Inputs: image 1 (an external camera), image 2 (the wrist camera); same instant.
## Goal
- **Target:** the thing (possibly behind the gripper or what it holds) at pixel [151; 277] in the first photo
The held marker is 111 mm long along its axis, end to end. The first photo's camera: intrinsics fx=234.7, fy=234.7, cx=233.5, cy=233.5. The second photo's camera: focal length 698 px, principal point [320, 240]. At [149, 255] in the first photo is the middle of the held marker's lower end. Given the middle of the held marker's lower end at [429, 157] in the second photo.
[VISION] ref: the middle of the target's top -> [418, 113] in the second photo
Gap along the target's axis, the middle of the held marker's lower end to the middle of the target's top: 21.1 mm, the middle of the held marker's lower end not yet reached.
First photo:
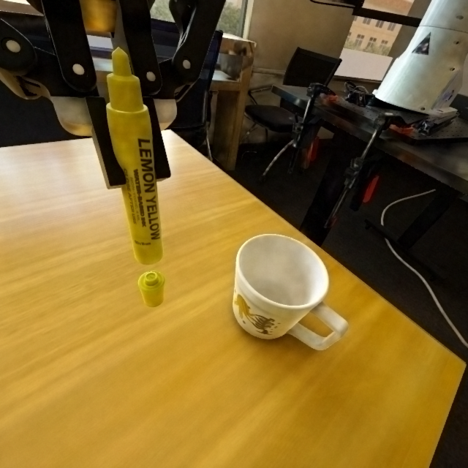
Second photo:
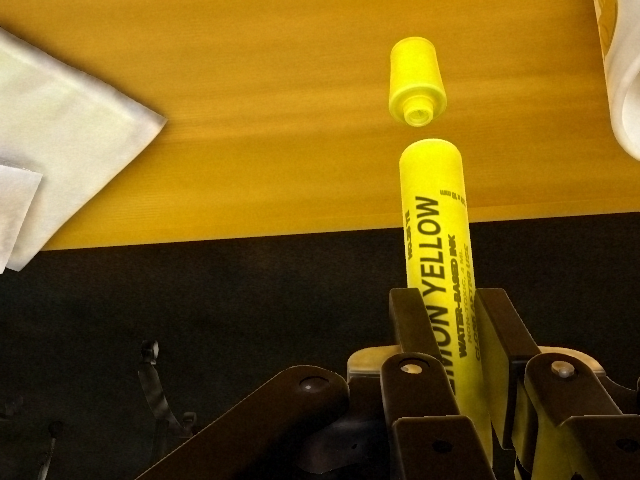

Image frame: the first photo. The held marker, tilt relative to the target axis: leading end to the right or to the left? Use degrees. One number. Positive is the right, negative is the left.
1
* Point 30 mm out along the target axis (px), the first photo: [147, 249]
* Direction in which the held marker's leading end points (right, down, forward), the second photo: [0.02, -0.83, 0.56]
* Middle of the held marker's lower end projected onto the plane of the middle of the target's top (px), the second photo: [424, 106]
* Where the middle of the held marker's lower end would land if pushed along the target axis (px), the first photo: [152, 274]
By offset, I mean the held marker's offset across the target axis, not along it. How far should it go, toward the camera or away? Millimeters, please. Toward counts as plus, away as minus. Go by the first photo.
+3.2 mm
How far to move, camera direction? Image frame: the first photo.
3.2 mm toward the camera.
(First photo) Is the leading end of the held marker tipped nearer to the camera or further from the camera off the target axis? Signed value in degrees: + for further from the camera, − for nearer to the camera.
0
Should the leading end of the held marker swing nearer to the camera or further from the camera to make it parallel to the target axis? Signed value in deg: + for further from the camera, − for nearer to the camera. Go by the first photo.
0
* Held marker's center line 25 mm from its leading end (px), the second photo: [436, 226]
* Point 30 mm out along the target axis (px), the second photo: [425, 187]
